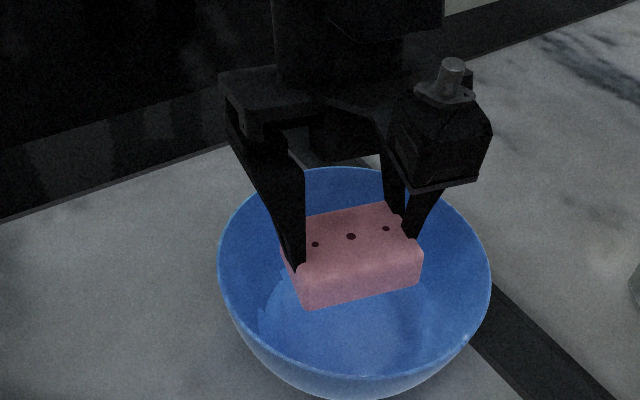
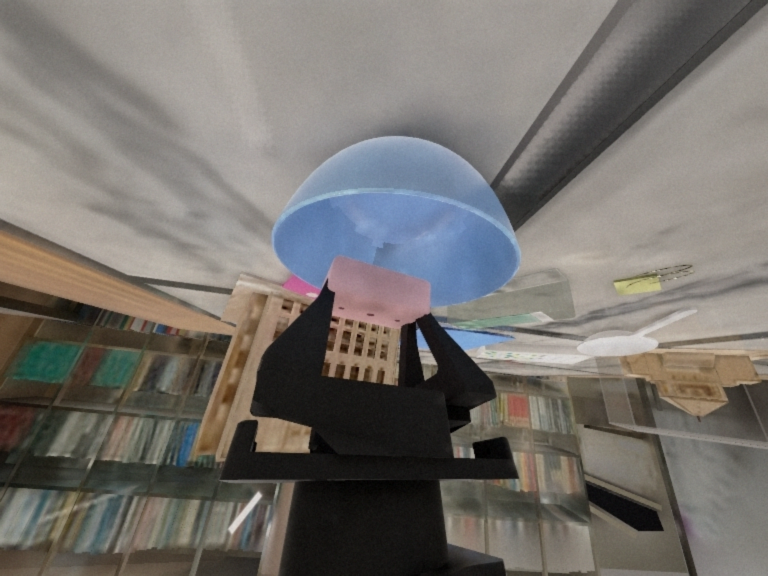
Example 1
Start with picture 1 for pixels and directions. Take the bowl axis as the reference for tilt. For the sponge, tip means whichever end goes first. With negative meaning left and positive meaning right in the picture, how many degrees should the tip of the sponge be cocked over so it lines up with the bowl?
-2°
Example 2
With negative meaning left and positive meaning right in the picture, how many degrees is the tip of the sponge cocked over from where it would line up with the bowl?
2°
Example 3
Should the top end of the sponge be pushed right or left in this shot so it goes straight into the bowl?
Right.
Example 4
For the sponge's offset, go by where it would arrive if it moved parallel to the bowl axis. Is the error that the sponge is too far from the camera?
No
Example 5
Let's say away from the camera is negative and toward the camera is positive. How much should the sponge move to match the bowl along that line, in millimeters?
-12.3 mm
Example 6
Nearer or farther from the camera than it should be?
nearer
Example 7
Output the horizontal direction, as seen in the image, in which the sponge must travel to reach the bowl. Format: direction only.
right
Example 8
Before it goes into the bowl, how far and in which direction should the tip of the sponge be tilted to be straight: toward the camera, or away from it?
3° away from the camera
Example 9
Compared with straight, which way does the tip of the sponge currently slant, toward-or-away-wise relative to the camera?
Toward the camera
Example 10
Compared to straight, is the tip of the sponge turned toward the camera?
Yes
